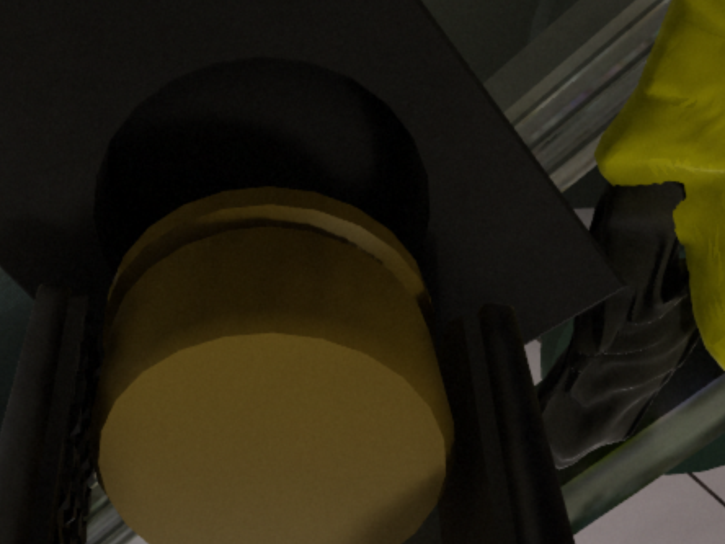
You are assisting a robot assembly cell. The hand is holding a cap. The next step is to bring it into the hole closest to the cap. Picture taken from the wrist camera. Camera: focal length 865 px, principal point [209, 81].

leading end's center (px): [267, 324]
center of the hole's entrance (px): [260, 215]
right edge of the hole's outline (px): [430, 206]
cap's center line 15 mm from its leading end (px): [269, 405]
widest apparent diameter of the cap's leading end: 324 px
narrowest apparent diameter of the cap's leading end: 255 px
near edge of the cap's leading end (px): [258, 186]
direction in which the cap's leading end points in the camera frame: [0.05, -0.42, 0.91]
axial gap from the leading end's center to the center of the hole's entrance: 5.3 mm
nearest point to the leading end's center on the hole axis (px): [262, 234]
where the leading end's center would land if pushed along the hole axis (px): [266, 302]
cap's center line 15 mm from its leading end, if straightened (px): [272, 398]
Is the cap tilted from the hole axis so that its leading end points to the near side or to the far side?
near side
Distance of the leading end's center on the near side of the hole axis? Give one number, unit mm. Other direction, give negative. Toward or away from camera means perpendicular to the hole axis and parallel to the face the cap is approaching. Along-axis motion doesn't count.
-14.6
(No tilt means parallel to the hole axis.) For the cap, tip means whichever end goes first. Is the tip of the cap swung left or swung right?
It's swung right.
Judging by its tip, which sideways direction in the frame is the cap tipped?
Right
